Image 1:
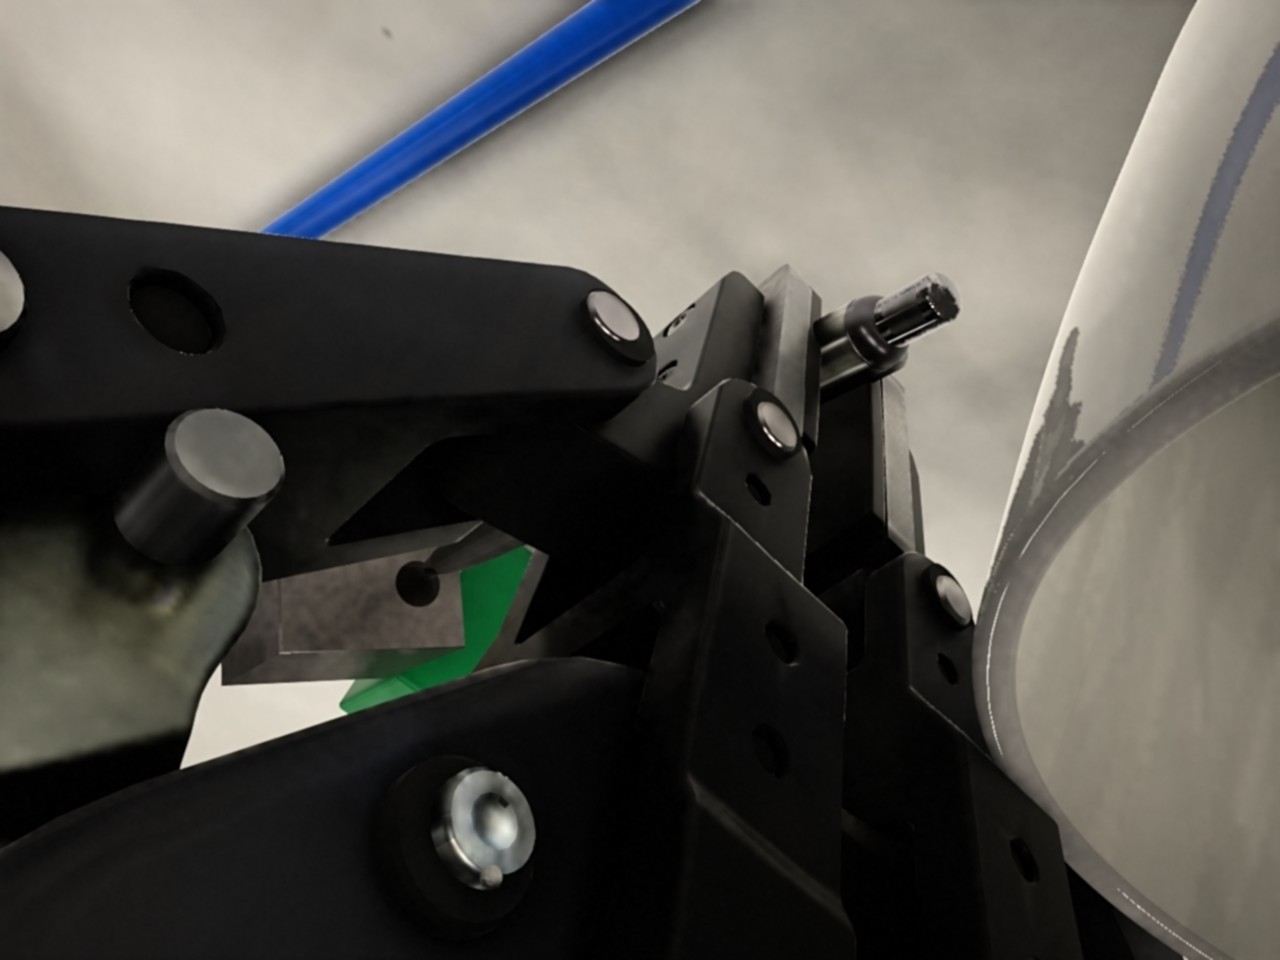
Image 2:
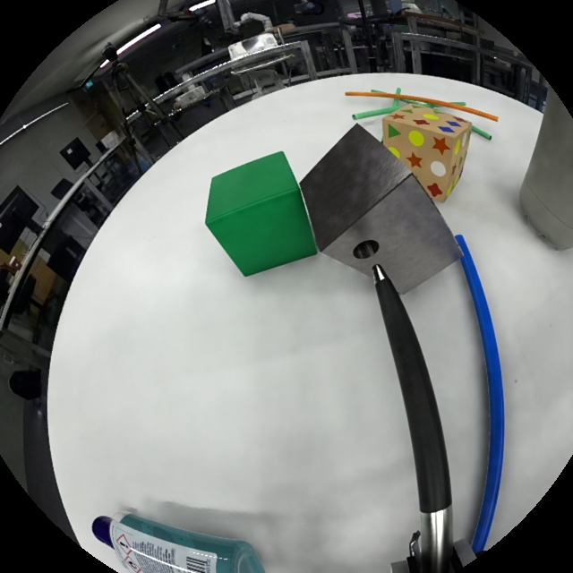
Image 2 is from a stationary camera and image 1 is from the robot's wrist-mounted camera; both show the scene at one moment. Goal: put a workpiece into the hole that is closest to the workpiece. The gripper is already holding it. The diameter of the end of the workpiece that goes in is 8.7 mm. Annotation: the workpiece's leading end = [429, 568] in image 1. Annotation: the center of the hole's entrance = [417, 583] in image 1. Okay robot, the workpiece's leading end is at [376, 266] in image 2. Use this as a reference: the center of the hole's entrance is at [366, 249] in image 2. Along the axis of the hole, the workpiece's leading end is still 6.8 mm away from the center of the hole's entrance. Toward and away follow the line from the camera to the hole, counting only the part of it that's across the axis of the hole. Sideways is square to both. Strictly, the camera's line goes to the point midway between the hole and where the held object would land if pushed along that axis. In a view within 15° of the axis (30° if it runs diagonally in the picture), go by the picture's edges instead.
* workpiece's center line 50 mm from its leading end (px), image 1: [549, 504]
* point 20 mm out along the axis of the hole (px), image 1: [458, 561]
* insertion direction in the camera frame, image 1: [-0.56, 0.29, 0.77]
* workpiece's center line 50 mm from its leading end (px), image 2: [423, 418]
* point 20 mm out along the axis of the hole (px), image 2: [386, 299]
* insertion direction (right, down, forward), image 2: [-0.12, -0.83, 0.55]
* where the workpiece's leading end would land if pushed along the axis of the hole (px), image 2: [369, 251]
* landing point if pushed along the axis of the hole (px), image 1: [416, 575]

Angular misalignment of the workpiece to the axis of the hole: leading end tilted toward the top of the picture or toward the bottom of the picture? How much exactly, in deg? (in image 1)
up, 1 degree

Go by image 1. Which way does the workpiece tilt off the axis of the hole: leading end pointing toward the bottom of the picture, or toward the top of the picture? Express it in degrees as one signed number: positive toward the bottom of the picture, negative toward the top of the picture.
-1

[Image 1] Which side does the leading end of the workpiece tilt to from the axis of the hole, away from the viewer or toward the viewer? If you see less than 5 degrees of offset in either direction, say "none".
none

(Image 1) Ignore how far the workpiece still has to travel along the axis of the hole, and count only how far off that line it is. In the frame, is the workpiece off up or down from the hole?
up
